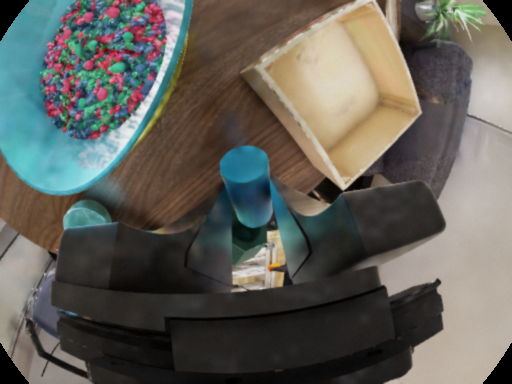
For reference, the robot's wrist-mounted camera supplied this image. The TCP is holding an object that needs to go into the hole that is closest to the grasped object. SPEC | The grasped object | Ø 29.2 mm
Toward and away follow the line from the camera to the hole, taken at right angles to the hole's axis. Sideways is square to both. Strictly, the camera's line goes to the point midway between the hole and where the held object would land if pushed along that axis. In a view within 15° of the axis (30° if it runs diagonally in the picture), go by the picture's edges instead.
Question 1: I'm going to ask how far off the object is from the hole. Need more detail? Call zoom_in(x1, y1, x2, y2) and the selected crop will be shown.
zoom_in(210, 130, 330, 250)
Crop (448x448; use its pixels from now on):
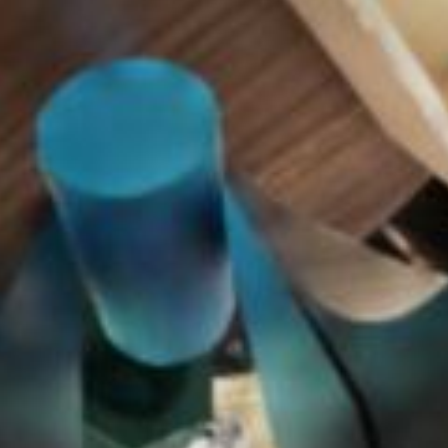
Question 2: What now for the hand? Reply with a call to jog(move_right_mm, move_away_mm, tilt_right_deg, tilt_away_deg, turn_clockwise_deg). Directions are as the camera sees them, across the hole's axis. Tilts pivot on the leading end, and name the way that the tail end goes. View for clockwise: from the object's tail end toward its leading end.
jog(-0.3, 0.8, 19, 14, 0)
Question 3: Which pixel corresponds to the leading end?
(167,305)
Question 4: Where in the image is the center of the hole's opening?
(132,363)
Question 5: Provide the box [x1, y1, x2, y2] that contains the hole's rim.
[72, 311, 189, 418]
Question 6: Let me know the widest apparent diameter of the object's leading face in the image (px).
133
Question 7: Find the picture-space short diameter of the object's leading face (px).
115
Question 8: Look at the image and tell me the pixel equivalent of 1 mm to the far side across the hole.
3.4
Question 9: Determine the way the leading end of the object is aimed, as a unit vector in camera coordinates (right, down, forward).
[0.10, 0.56, 0.82]
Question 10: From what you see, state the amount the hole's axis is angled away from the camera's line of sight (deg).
32
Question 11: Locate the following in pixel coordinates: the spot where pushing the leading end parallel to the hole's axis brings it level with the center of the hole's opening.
(131,366)
